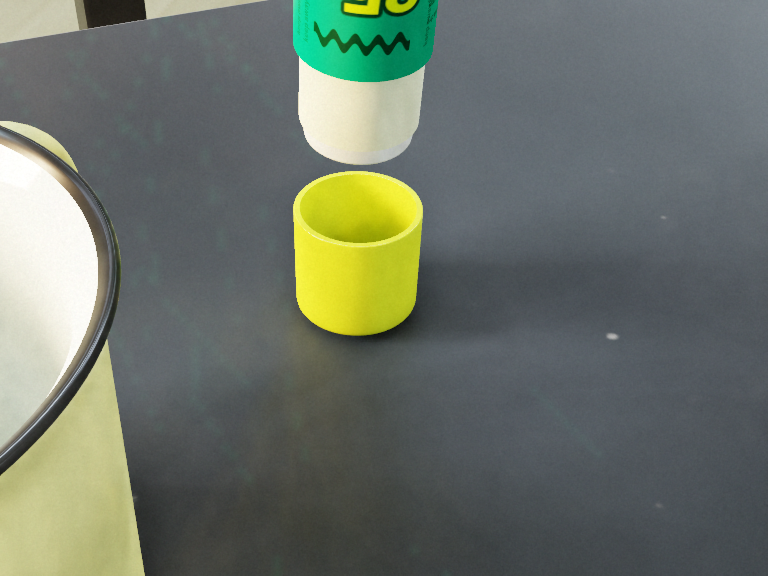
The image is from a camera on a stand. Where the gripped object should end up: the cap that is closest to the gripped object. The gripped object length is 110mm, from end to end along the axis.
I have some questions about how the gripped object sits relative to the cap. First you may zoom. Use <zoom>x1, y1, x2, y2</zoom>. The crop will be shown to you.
<zoom>140, 0, 530, 390</zoom>
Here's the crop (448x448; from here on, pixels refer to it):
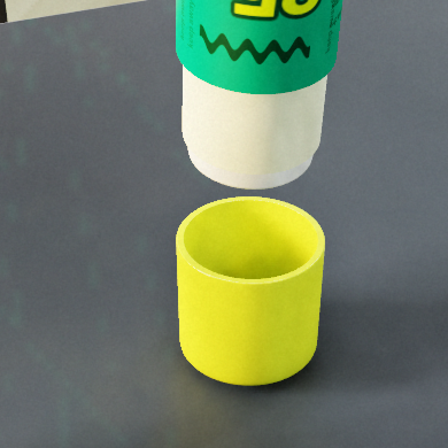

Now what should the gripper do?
Tilt the gripped object's upper end 4.9° to the far side, pivoting on its leading end. Shift the gripped object 3.8 mm to the near side. Then push it straight in.
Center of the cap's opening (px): [250, 238]
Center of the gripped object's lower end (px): [250, 152]
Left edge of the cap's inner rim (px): [183, 236]
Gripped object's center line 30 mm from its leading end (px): [258, 17]
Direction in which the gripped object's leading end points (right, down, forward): [-0.06, 0.70, 0.71]
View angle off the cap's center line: 54.0°
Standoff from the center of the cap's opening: 18.2 mm
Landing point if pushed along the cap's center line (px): [248, 227]
